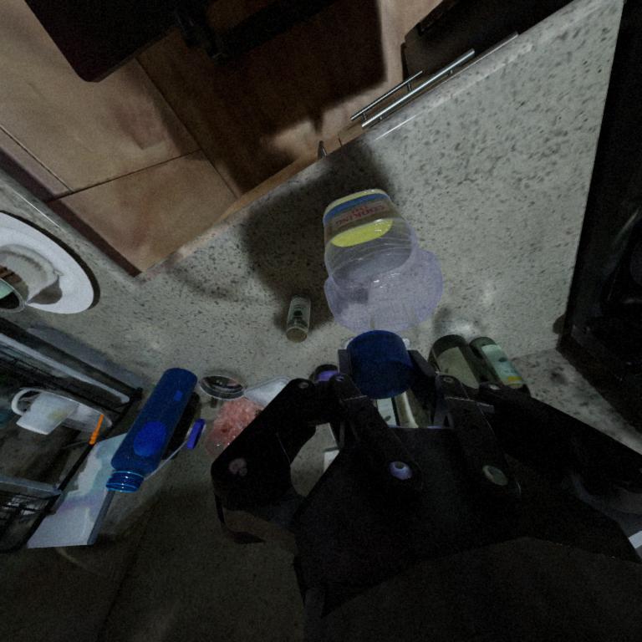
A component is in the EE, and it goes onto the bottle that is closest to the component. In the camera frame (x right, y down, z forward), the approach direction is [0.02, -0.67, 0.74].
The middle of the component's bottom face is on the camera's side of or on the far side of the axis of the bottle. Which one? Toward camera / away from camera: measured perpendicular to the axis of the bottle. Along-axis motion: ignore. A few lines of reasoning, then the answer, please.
Leading end at x=374, y=350, bottle at x=397, y=337
Gap along the axis ≈ 14.9 mm
Pushed straight on, it lands at x=371, y=335
Its miss has a component of 7.3 px towards the camera
Scale that way ≈ 0.9 px/mm
Offset = 7.3 / 0.9 = 8.1 mm
Final answer: Camera's side
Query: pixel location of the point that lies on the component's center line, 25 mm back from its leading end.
x=381, y=380
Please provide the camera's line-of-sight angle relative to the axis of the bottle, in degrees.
48°
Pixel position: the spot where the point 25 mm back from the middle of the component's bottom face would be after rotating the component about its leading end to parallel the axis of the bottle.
x=380, y=380
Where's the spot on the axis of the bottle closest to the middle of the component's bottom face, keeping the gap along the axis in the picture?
x=401, y=352
